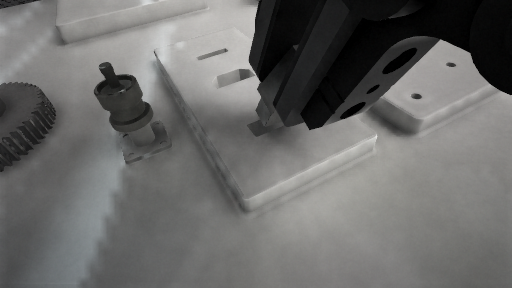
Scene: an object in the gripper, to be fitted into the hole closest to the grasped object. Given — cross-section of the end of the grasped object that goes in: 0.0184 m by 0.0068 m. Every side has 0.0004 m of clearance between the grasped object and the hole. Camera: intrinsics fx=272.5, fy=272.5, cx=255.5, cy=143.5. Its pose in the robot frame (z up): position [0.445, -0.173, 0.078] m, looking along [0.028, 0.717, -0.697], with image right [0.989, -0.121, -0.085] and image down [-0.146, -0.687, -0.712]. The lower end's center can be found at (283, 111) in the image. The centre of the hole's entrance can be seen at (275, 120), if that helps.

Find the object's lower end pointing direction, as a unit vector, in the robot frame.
[-0.29, 0.32, -0.90]

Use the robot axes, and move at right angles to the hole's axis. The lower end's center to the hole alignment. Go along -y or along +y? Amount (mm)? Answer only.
3 mm +y

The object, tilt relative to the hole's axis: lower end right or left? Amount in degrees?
19.8 deg left

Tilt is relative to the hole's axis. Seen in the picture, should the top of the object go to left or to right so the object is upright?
left

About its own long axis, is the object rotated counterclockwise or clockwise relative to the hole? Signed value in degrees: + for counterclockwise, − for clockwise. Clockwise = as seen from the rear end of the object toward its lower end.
-0.1

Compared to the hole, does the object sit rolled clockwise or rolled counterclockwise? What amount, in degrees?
0.1 deg clockwise

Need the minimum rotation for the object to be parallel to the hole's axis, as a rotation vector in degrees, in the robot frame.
[-19, -17, 0]

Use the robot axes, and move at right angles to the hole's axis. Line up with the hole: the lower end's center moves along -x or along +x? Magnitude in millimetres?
2 mm -x

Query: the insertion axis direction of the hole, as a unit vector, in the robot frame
[0.00, 0.00, -1.00]

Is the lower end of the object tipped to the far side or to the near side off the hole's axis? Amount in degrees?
16.9 deg to the far side

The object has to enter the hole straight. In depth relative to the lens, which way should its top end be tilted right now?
Away from the lens

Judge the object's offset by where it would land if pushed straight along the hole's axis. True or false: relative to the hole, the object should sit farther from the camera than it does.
True

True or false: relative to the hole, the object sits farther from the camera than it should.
False
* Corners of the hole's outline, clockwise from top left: (246, 124), (292, 106), (303, 116), (256, 136)
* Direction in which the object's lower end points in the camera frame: [-0.25, 0.46, 0.85]
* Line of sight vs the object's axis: 40.3 deg
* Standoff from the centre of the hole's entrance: 6 mm
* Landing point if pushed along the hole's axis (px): (283, 125)
